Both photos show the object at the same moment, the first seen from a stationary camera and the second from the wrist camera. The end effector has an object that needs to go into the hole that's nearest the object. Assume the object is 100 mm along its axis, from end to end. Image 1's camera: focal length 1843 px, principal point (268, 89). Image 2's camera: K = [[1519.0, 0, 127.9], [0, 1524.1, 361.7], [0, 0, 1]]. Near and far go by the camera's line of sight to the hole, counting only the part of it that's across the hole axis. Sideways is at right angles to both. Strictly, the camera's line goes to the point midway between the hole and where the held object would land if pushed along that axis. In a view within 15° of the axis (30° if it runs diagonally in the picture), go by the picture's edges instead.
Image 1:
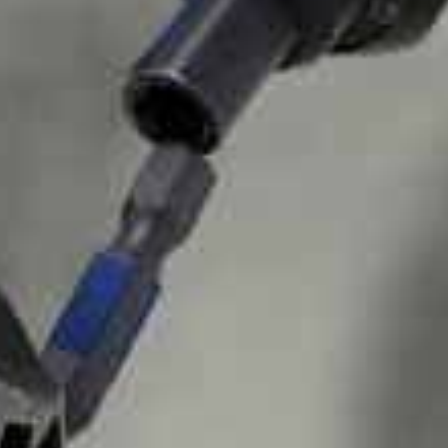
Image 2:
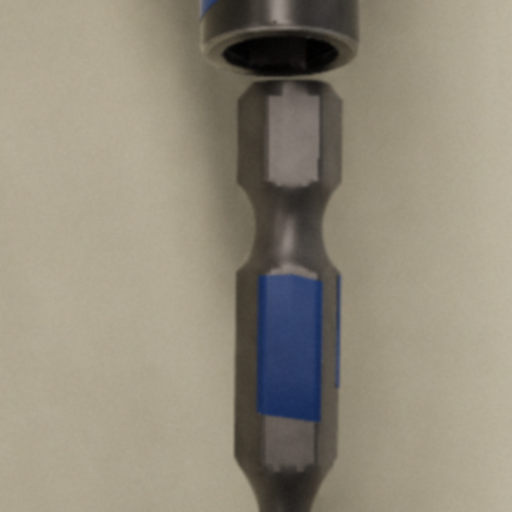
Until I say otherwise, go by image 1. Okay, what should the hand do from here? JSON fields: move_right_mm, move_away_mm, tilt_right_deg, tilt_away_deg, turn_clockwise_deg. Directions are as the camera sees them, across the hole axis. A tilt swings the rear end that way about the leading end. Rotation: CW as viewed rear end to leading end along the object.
{"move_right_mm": -3.6, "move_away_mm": -3.3, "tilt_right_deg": -7, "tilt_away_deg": -8, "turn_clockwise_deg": 0}
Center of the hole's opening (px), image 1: (170, 115)
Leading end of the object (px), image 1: (187, 161)
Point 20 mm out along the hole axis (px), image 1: (54, 272)
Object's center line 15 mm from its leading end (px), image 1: (114, 298)
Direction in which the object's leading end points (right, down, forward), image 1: [0.39, -0.75, 0.53]
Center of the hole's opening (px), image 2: (280, 54)
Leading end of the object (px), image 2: (290, 83)
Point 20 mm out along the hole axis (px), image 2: (277, 363)
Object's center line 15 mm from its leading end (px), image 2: (287, 305)
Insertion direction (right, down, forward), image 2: [0.02, -0.99, 0.10]
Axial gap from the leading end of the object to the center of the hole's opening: 0 mm
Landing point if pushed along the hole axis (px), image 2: (290, 76)
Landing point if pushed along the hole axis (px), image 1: (189, 158)
